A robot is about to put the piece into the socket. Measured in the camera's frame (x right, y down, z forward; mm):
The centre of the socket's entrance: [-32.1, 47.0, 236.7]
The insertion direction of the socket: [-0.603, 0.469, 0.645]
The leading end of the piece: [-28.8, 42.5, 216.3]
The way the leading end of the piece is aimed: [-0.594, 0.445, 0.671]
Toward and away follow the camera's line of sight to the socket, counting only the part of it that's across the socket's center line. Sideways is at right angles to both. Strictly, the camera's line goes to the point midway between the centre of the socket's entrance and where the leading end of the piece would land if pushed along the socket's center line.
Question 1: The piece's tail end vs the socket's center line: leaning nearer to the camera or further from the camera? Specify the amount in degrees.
Nearer, 1.8 degrees
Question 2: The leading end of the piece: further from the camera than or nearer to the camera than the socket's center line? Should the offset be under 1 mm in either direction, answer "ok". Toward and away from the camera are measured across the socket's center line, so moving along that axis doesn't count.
Nearer
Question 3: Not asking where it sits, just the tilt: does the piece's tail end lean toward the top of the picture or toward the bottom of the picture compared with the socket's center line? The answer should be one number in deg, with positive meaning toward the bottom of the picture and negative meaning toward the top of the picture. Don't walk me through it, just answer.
1.0
